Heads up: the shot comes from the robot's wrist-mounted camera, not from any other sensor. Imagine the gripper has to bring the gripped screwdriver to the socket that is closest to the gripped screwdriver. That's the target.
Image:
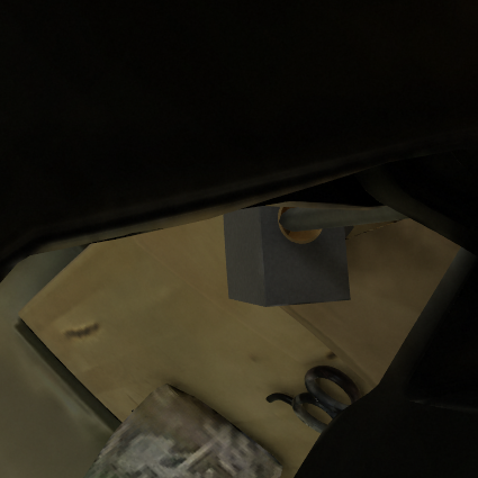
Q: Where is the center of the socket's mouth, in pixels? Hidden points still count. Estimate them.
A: (301, 219)
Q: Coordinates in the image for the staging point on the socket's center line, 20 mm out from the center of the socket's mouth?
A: (330, 215)
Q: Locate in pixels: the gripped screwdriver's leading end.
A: (281, 221)
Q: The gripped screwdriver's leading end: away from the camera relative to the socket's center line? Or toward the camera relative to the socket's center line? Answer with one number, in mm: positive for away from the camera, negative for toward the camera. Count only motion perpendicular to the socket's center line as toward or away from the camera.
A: -6.5
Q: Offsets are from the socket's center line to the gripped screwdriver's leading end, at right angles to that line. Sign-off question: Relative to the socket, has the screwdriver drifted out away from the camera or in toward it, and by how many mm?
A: In toward the camera, 6.5 mm
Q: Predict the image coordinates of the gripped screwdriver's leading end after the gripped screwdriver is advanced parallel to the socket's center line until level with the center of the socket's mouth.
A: (279, 221)
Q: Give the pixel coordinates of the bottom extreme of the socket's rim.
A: (304, 241)
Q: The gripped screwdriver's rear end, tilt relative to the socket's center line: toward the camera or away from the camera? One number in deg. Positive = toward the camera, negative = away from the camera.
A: -6
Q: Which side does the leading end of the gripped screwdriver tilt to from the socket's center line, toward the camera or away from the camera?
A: toward
